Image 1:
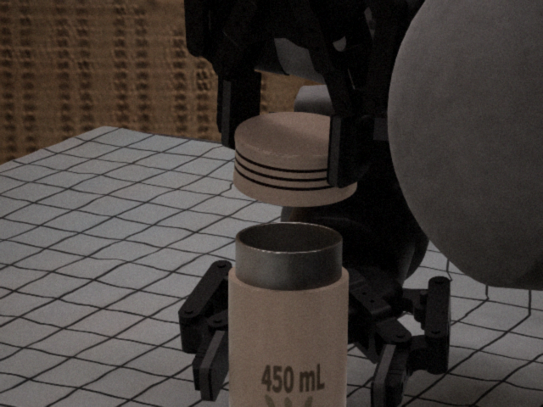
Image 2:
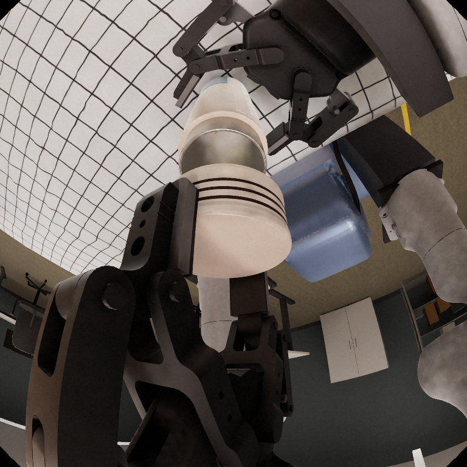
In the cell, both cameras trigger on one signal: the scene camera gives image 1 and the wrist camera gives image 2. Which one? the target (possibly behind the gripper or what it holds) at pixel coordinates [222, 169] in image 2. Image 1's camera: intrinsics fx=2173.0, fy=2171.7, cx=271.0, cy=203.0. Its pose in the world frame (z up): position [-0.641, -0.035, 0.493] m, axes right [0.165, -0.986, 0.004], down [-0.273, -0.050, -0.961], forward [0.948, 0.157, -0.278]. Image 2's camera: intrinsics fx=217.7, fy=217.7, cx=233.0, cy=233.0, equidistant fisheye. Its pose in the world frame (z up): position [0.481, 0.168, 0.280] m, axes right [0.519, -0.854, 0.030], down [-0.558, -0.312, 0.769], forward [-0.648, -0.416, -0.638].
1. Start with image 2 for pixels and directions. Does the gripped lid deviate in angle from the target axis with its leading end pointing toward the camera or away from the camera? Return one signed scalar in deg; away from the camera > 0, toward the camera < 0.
-7

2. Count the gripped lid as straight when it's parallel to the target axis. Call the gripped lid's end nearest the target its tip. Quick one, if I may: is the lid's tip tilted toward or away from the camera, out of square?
Toward

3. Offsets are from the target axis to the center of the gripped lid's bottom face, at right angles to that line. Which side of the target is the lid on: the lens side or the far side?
the far side

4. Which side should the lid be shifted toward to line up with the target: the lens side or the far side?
the lens side
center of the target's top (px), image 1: (288,236)
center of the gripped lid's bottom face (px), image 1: (294,182)
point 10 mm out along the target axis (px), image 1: (289,218)
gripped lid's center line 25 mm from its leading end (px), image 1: (297,136)
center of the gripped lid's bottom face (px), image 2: (224,209)
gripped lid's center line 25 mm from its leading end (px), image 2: (224,251)
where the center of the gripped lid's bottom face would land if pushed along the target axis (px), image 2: (224,176)
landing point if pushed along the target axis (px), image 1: (294,239)

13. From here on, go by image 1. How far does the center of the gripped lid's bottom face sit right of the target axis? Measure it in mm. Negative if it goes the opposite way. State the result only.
+2.9

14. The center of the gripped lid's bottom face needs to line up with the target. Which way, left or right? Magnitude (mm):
left, 2.9 mm
